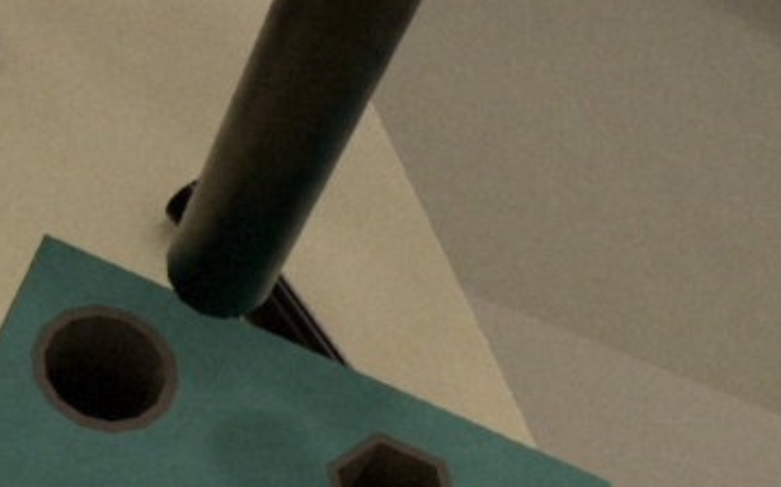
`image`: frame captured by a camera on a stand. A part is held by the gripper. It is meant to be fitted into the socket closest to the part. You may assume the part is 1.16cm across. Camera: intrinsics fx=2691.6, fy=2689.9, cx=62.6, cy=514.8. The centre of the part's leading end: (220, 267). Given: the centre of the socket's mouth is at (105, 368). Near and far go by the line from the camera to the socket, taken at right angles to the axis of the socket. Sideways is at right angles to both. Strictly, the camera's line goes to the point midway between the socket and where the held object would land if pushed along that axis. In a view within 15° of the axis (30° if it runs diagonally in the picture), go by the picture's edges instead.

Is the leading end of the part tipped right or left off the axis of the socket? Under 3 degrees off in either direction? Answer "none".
none
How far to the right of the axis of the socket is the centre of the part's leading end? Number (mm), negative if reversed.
+7
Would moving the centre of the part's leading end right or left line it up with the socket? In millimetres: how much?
Left, 7 mm
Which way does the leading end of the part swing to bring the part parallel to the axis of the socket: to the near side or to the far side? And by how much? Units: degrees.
Near side, 11.2 degrees
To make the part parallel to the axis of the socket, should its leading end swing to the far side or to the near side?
Near side
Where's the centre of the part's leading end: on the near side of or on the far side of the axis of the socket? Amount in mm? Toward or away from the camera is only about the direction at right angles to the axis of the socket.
Far side, 4 mm
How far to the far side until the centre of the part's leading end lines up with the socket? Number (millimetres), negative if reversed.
-4
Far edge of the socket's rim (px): (126, 321)
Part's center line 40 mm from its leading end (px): (306, 85)
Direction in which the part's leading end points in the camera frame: [-0.14, 0.32, 0.94]
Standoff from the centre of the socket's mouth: 19 mm
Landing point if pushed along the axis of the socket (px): (173, 366)
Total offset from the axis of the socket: 8 mm
